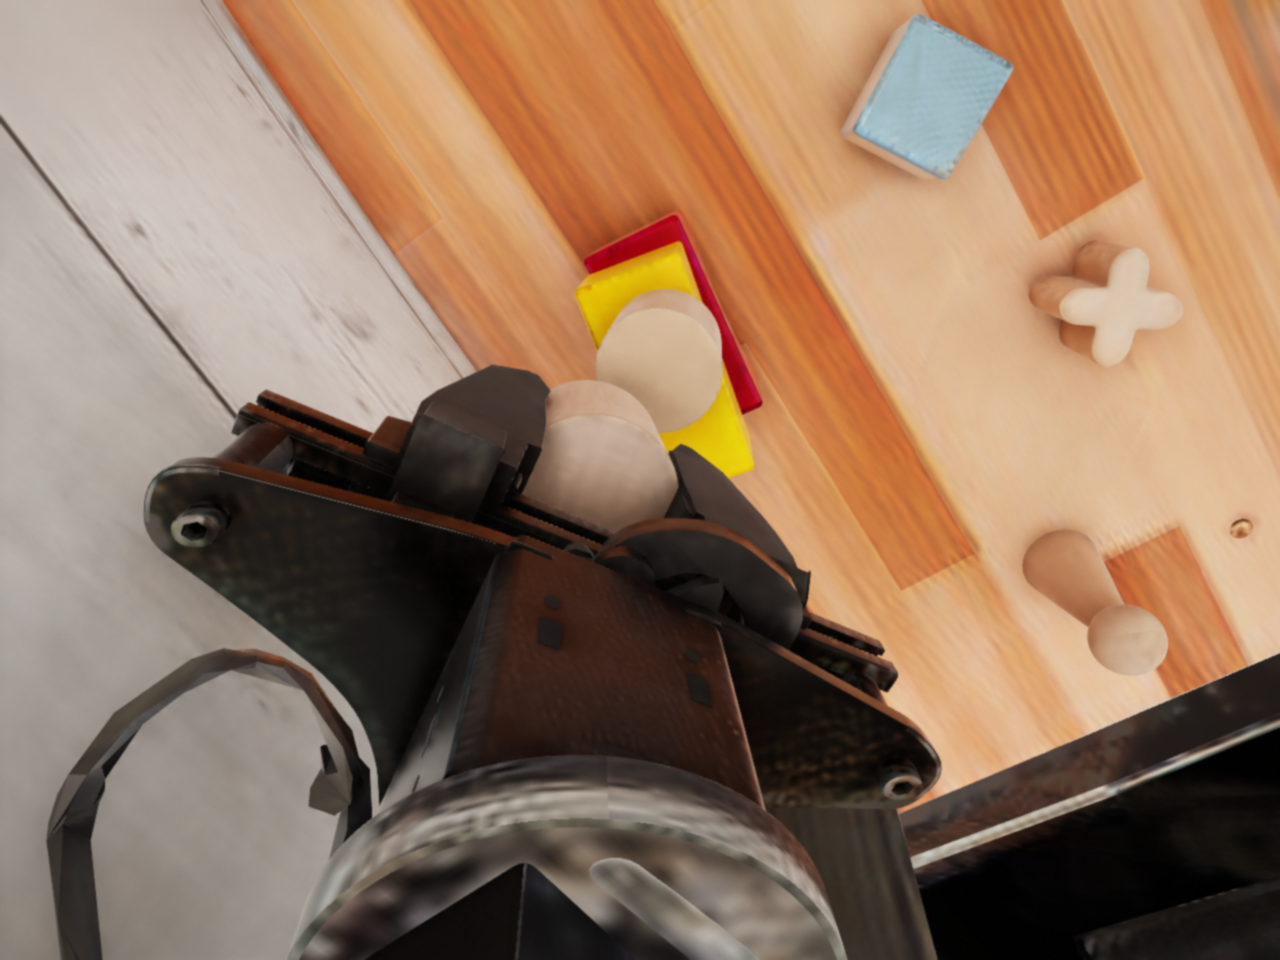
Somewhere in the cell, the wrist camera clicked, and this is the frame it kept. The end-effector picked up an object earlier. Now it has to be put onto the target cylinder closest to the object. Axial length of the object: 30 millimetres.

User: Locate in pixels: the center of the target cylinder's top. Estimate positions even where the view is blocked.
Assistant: (658, 372)

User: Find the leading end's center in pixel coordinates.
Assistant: (586, 451)

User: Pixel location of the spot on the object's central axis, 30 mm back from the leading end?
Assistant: (592, 500)

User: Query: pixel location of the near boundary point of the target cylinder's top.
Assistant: (680, 311)

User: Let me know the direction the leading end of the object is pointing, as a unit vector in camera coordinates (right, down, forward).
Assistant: [-0.10, -0.30, 0.95]

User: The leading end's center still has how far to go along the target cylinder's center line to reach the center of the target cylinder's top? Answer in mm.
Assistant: Hard to tell from nearly end-on: roughly 15 to 34 mm. A side view would help.

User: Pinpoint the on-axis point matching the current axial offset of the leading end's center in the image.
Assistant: (650, 402)

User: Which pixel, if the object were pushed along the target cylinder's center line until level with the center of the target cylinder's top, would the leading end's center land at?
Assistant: (601, 416)

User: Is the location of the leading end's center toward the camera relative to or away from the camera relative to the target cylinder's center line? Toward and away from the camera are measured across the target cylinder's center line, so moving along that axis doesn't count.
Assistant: away

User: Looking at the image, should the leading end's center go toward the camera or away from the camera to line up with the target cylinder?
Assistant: toward

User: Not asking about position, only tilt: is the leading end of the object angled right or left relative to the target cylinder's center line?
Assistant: left

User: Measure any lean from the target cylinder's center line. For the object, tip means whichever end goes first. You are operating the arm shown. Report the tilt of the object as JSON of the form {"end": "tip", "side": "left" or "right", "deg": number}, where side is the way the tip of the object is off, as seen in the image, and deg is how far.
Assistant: {"end": "tip", "side": "left", "deg": 8.7}

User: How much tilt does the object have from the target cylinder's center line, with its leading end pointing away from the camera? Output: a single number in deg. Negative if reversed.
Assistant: 6.4

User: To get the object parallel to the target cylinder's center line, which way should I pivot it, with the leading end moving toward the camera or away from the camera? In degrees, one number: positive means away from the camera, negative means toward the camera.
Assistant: -6.4

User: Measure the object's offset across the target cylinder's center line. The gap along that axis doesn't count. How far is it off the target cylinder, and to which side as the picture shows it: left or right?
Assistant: 8 mm to the left

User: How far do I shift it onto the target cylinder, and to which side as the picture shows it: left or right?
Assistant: 8 mm to the right

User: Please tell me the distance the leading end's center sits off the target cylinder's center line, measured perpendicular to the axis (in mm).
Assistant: 16 mm
